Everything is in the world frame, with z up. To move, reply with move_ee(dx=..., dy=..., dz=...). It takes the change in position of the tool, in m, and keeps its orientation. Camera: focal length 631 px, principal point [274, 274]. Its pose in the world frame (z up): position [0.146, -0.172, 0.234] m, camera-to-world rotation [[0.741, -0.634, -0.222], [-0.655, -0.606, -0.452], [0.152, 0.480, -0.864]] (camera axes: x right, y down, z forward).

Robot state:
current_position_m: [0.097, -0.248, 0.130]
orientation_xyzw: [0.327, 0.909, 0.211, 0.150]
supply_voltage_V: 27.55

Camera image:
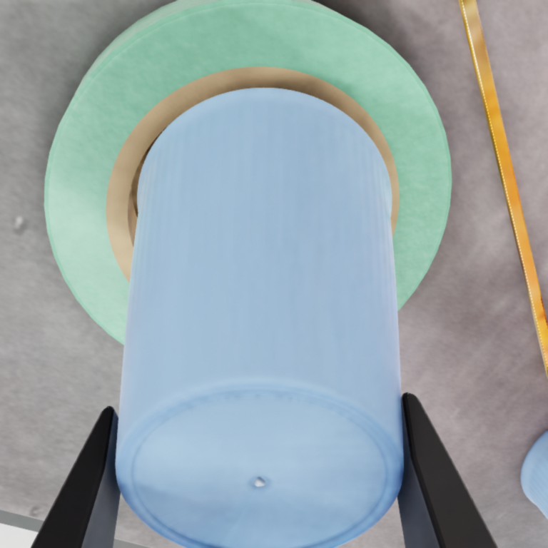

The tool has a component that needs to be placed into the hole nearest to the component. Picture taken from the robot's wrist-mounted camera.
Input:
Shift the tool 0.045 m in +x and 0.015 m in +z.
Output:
move_ee(dx=0.045, dy=0.000, dz=0.015)
